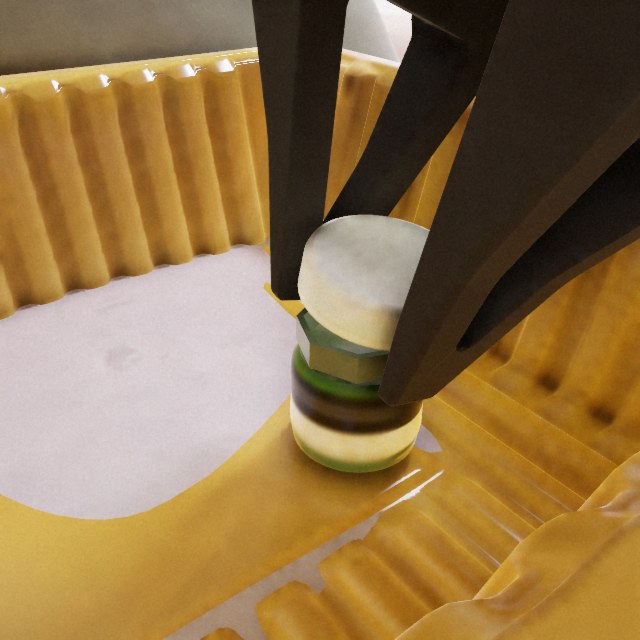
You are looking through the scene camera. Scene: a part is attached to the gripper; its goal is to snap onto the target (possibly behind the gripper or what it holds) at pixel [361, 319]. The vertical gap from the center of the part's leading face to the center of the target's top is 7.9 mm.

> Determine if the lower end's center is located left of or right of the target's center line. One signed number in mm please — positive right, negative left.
3.4

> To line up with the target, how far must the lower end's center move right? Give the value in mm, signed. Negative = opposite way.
-3.4

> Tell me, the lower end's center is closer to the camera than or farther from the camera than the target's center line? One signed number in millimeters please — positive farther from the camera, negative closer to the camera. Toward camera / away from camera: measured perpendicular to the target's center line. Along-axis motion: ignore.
-3.2

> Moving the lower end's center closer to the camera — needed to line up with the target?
No

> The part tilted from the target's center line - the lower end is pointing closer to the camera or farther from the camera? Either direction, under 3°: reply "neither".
Farther

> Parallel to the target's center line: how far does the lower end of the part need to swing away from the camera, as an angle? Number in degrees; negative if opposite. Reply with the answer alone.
-6

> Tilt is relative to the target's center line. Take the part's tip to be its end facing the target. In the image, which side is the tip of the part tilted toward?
Left

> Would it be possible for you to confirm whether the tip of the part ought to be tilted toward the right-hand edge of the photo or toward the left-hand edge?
It ought to be tilted toward the right-hand edge.
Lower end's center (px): (379, 295)
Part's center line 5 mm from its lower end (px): (385, 275)
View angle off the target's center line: 57°
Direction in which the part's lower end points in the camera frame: [-0.16, 0.76, 0.64]
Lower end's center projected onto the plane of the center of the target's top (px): (377, 329)
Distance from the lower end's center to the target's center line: 4.6 mm
